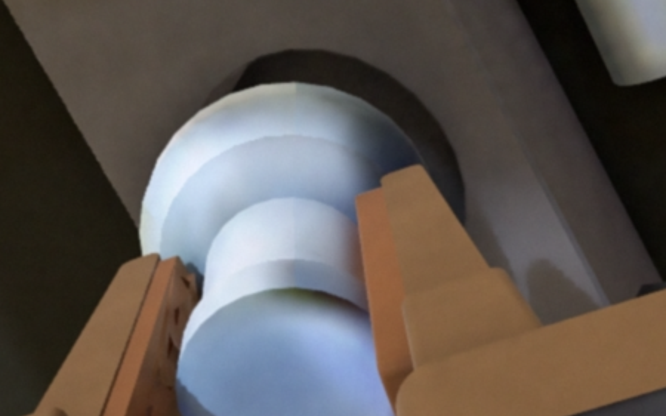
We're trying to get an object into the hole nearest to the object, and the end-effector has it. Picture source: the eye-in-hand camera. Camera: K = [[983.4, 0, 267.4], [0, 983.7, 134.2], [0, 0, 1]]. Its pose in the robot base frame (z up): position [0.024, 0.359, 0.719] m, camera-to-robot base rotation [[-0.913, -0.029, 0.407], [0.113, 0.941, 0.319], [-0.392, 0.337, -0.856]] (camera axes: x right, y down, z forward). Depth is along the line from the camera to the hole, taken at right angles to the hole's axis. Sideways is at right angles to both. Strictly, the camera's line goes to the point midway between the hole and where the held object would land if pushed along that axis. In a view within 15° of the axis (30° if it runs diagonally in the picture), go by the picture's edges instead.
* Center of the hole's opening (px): [318, 191]
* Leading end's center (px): [290, 222]
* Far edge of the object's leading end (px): [209, 326]
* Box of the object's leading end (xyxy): [145, 83, 435, 347]
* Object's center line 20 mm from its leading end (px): [290, 310]
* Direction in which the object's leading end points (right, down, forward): [0.02, -0.34, 0.94]
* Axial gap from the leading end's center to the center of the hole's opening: 0.0083 m
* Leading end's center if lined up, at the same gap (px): [293, 219]
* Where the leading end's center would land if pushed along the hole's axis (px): [315, 194]
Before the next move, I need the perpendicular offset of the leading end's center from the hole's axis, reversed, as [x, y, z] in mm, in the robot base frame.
[-0.4, -0.3, 0.0]
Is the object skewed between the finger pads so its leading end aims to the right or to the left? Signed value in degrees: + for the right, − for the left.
0
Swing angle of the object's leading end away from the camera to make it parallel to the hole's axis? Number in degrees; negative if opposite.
-15
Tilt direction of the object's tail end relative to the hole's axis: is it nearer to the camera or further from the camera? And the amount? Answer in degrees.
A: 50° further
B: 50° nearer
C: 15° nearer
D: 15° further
C
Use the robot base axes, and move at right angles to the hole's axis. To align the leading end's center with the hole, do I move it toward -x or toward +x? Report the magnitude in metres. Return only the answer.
0.0004 m -x
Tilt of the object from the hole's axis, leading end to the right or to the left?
Left
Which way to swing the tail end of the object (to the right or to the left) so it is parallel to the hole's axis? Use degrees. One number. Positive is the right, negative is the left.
-17
